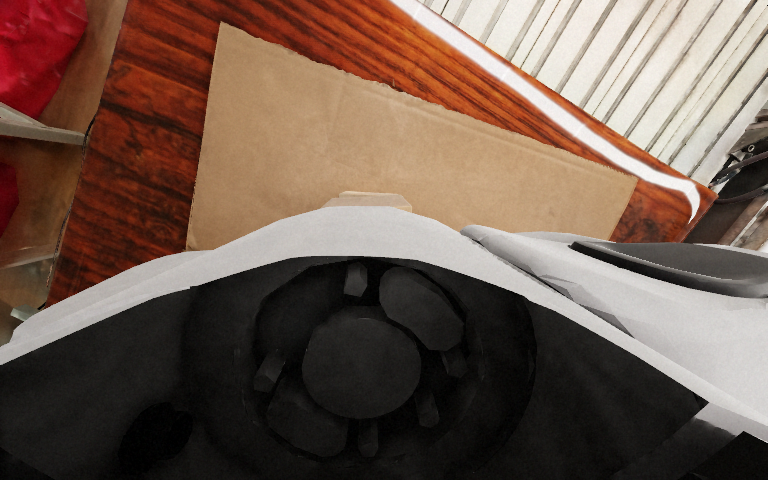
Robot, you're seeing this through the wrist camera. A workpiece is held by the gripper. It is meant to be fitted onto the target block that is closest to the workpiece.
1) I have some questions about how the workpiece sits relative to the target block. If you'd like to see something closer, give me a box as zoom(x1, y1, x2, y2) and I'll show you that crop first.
zoom(330, 170, 450, 290)
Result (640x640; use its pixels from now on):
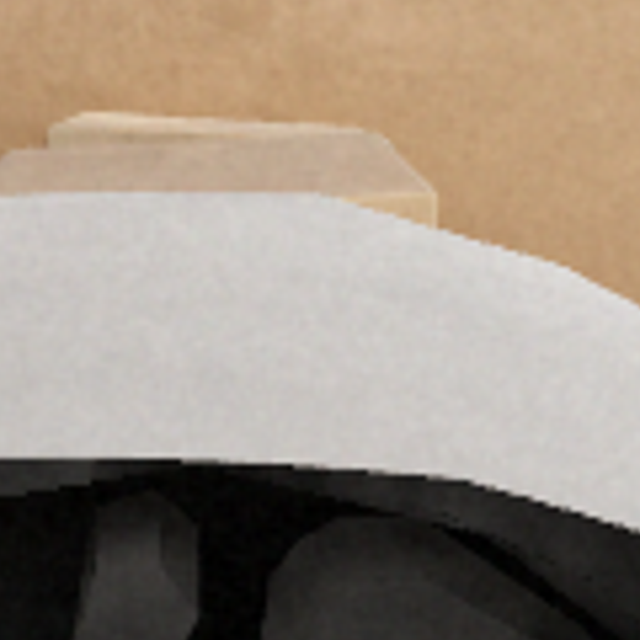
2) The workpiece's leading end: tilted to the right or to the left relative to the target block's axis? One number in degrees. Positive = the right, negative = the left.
0
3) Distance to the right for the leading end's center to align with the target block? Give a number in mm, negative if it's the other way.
1
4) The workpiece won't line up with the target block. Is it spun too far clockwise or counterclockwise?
It's spun 6° too far counterclockwise.
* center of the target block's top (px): (212, 309)
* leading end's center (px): (206, 327)
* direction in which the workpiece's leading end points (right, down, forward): [-0.05, -0.30, 0.95]
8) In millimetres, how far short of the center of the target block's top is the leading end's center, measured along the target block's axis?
Can't tell exactly from nearly end-on: roughly 0 to 20 mm. A side view would help.
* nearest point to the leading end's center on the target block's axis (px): (212, 320)
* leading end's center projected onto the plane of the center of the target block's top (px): (207, 315)
